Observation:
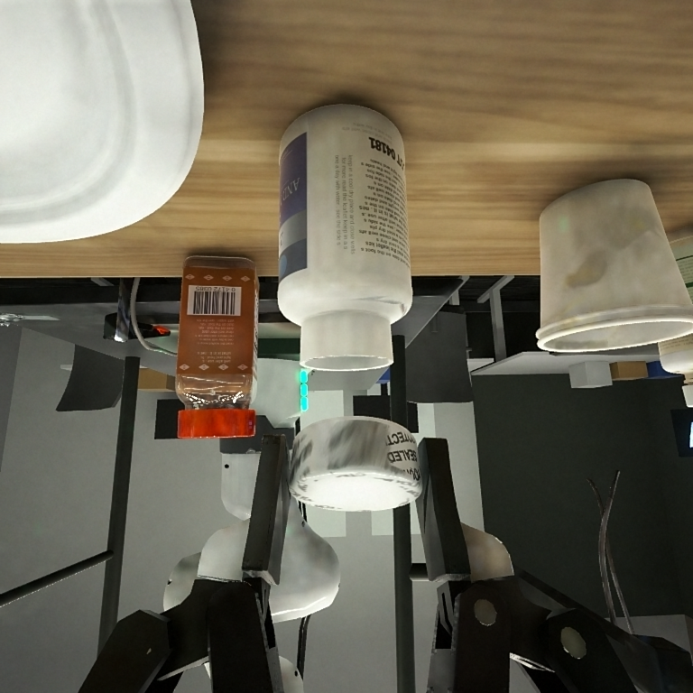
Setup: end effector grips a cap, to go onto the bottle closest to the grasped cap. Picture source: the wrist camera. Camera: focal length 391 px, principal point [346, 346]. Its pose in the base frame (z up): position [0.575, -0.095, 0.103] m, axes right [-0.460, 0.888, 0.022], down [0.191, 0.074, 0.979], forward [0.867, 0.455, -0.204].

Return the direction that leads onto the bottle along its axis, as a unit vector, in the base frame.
[0.00, 0.00, -1.00]

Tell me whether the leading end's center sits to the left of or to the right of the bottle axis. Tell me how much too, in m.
Right, 0.0019 m

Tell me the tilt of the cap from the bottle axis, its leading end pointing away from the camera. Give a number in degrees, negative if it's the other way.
26

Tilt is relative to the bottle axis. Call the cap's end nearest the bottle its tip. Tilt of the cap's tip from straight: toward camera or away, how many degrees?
Away, 26°

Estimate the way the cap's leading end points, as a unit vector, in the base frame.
[0.37, 0.23, -0.90]

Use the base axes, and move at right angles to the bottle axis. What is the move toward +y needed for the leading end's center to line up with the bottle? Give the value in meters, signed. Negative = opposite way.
-0.0014

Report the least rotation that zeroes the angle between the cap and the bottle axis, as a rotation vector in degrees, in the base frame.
[-13, 22, 0]

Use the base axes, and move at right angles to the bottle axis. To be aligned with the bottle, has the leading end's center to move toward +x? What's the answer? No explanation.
Yes

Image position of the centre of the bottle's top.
[346, 364]

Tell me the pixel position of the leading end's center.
[354, 442]

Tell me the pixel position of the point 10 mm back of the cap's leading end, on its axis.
[354, 473]

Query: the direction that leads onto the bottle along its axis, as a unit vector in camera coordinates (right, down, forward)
[-0.02, -0.98, 0.20]

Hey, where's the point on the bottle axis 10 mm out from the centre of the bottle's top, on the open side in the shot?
[347, 393]

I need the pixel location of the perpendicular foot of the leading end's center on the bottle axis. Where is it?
[348, 442]

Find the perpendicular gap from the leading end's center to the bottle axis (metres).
0.0020 m
